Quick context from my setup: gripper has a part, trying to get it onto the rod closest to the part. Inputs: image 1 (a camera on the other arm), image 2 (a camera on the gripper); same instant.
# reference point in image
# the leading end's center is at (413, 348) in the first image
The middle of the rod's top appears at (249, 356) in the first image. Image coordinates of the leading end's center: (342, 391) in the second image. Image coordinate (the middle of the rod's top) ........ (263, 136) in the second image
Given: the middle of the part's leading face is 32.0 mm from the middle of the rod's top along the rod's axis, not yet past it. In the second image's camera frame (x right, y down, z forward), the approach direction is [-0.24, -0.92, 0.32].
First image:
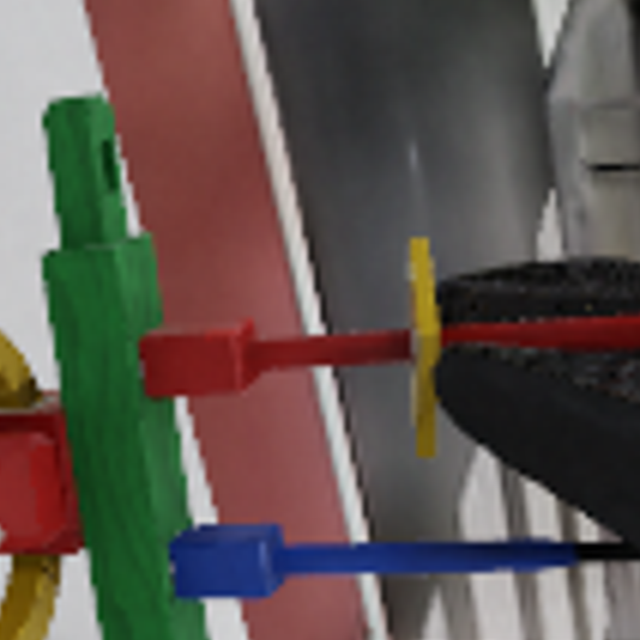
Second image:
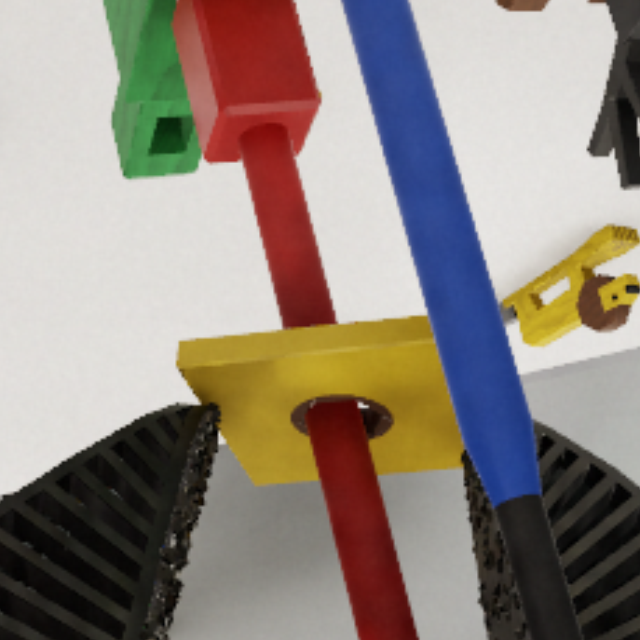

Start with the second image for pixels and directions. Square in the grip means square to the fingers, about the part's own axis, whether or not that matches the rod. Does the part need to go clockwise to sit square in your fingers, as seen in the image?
Yes
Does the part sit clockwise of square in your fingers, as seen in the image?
No
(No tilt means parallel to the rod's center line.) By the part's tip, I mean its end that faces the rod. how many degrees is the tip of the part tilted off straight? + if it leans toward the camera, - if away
-11°
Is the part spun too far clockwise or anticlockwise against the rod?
anticlockwise
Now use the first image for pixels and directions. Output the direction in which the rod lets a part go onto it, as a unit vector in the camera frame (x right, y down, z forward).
[-0.94, 0.05, 0.34]
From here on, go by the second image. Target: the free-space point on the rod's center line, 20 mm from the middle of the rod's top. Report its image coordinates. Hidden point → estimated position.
(302, 294)
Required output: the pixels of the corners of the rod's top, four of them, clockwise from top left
(220, 112), (326, 103), (303, 159), (202, 168)
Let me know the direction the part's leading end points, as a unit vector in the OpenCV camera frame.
[0.02, -0.88, 0.48]
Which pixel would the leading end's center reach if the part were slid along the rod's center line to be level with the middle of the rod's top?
(277, 135)
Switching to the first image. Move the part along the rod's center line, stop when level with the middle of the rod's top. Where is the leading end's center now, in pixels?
(246, 358)
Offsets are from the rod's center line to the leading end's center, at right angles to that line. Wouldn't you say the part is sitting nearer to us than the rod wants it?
Yes
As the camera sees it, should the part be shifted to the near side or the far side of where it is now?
the far side
